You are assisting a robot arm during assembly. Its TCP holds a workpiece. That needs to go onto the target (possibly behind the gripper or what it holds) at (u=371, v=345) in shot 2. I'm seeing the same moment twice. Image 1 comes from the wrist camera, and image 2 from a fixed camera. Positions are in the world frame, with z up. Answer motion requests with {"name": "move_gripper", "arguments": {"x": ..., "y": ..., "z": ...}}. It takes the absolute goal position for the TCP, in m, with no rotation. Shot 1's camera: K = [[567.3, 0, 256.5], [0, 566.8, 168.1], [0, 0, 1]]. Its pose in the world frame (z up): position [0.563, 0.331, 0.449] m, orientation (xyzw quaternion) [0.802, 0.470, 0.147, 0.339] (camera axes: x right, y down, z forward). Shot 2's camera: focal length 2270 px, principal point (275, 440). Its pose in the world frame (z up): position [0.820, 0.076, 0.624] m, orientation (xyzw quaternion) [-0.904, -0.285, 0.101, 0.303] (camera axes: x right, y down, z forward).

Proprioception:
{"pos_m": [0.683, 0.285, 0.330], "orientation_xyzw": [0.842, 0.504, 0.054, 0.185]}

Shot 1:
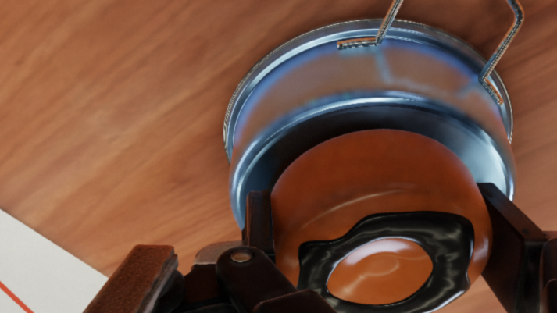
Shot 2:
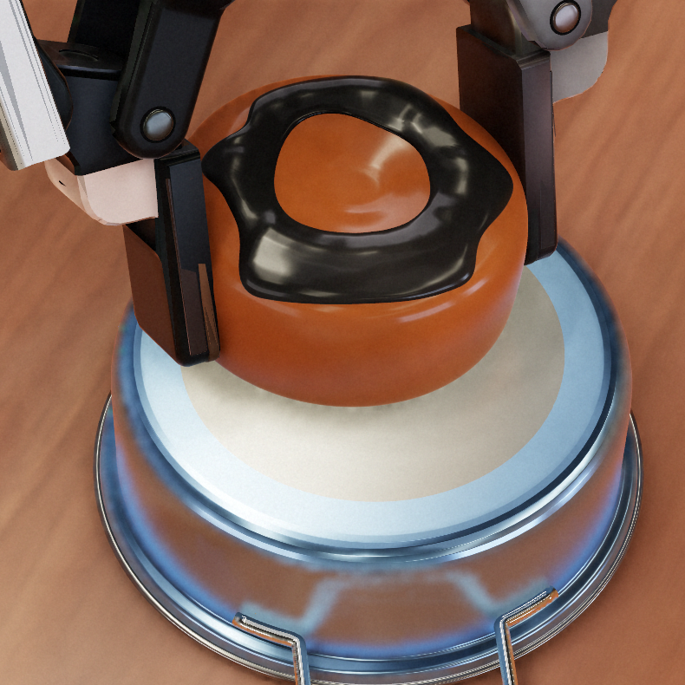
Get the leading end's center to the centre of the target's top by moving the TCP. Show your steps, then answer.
Now at [0.683, 0.285, 0.330]
Move by [0.009, -0.003, -0.006]
x: 0.683 + 0.009 = 0.692
y: 0.285 - 0.003 = 0.282
z: 0.330 - 0.006 = 0.324
=> {"name": "move_gripper", "arguments": {"x": 0.692, "y": 0.282, "z": 0.324}}

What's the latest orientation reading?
[0.842, 0.504, 0.054, 0.185]
